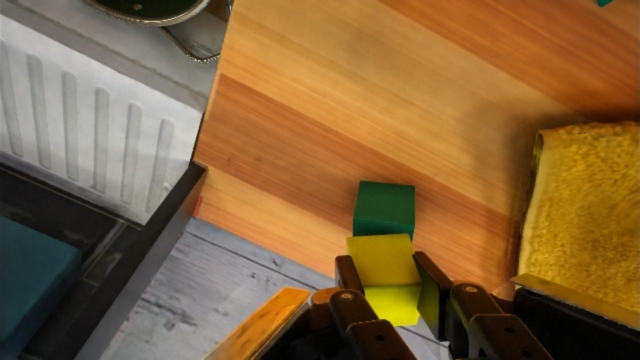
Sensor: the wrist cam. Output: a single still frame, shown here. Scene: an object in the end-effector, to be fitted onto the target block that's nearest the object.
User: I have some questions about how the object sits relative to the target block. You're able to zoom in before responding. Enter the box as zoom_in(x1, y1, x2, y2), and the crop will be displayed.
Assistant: zoom_in(320, 190, 450, 320)
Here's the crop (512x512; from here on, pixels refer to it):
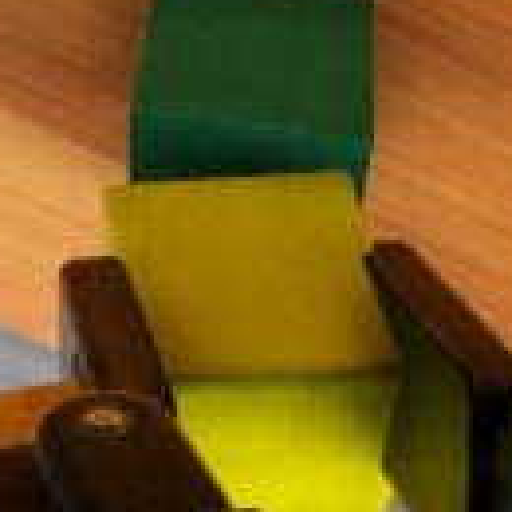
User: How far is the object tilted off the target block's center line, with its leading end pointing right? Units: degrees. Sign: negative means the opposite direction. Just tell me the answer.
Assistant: -15
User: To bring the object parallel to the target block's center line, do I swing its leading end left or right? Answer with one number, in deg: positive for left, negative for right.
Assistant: -15
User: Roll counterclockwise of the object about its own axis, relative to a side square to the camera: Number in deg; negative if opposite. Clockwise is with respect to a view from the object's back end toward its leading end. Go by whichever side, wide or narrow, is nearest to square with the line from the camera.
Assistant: -12
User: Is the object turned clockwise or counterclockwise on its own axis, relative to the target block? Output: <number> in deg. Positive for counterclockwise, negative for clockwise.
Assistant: 0
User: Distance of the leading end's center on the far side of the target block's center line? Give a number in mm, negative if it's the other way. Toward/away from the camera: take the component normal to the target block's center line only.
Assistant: 4
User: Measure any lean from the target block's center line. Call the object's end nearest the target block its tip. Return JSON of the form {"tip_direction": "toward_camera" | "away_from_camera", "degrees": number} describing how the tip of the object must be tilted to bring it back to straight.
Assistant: {"tip_direction": "toward_camera", "degrees": 4}
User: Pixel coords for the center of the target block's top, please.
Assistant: [242, 206]
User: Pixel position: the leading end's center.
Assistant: [218, 260]
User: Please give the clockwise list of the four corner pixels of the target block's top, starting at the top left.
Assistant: [127, 110], [376, 139], [348, 295], [124, 265]
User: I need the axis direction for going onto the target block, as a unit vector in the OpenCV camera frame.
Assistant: [0.20, -0.63, 0.75]
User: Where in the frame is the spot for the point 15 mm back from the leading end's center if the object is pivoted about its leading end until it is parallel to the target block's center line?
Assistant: [208, 362]
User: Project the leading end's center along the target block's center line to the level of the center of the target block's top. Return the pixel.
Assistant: [222, 222]
